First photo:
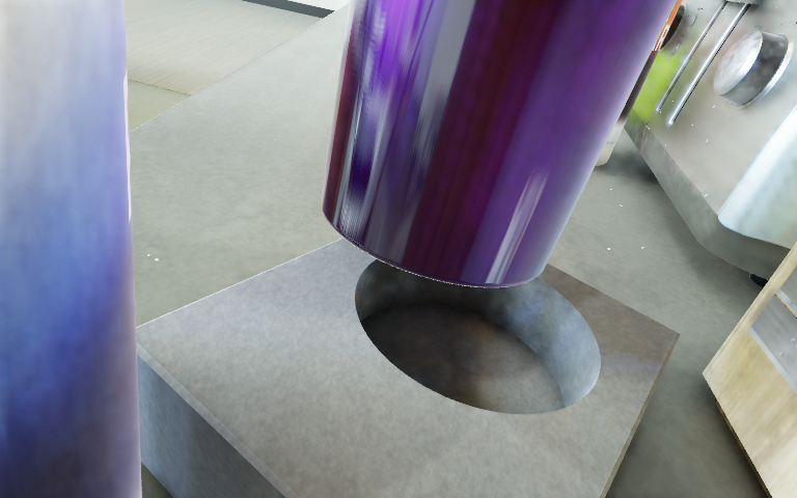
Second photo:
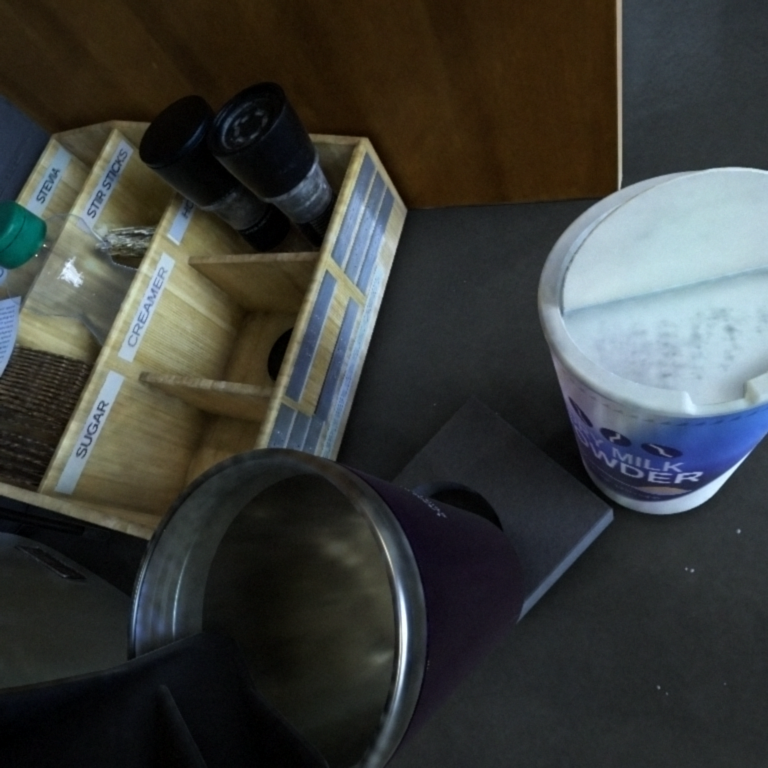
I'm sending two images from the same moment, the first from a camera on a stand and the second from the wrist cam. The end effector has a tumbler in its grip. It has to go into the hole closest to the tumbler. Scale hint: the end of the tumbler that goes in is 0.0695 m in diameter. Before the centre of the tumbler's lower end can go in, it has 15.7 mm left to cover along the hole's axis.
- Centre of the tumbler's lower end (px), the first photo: (432, 228)
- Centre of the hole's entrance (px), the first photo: (477, 314)
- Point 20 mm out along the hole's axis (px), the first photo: (499, 256)
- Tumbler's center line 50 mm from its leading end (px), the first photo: (487, 53)
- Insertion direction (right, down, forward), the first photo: [-0.22, 0.83, 0.51]
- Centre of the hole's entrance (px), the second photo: (440, 544)
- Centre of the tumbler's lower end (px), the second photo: (458, 579)
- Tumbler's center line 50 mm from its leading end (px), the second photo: (420, 587)
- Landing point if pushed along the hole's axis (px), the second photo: (466, 580)
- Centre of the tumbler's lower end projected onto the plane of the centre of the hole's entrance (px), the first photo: (419, 272)
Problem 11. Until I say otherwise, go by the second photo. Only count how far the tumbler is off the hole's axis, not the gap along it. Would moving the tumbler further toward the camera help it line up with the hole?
No
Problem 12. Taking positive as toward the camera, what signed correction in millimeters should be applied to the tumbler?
-18 mm
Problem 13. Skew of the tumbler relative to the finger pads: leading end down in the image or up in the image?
Down
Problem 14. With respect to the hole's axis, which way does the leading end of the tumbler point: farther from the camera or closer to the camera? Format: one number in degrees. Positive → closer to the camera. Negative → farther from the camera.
+1
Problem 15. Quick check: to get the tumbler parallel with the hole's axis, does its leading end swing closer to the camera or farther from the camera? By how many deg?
Farther, 1 degree
